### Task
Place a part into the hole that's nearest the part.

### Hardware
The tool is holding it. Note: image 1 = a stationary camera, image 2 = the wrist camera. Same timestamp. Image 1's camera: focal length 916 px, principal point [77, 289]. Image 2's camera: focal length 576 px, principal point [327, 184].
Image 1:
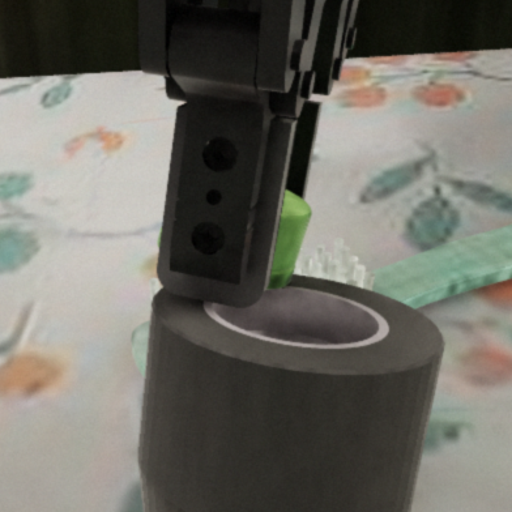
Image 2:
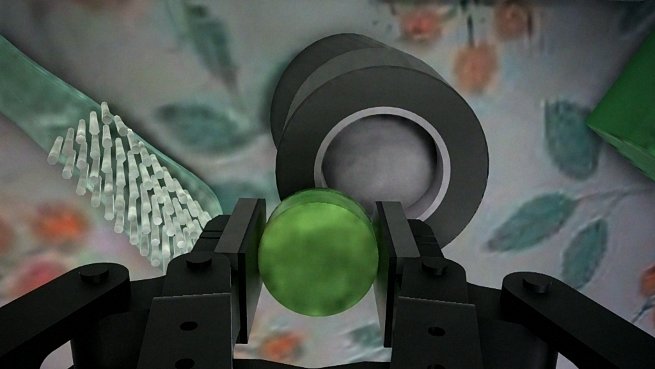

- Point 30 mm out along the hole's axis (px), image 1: [316, 165]
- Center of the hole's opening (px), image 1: [294, 313]
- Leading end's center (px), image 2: [319, 241]

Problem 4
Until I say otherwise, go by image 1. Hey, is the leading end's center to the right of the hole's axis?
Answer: No
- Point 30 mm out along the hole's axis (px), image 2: [393, 219]
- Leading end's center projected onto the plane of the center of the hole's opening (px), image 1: [221, 276]
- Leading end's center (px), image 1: [223, 260]

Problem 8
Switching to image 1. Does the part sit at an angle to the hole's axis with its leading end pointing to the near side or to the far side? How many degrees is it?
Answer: Far side, 1°

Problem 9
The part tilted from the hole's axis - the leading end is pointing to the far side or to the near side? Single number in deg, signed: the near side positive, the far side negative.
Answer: -1
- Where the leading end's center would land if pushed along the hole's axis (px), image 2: [319, 235]
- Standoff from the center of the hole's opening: 0.38 cm

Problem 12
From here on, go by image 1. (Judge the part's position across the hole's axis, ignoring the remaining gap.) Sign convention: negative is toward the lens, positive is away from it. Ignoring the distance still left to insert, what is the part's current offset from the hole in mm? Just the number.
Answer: 19.0
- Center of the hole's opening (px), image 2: [382, 173]

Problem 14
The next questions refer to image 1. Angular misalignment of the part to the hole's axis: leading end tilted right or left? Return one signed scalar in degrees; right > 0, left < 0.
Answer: -10

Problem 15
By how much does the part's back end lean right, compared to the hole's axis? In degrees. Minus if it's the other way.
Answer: 10
